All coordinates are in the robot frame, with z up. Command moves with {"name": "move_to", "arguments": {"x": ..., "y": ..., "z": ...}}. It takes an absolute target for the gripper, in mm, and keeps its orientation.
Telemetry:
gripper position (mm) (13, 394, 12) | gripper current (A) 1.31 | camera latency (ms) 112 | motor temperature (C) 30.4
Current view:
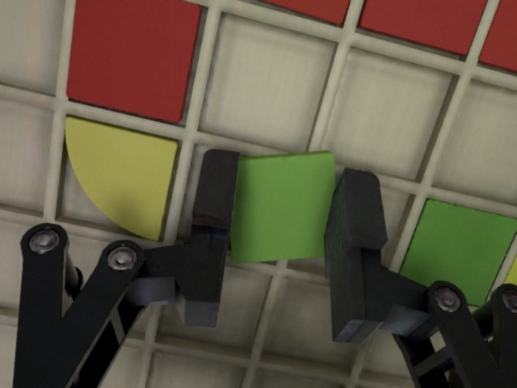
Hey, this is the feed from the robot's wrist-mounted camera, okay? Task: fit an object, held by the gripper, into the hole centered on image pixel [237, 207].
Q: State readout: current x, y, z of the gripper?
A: (13, 394, 12)
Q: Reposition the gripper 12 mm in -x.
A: {"name": "move_to", "arguments": {"x": 1, "y": 394, "z": 12}}
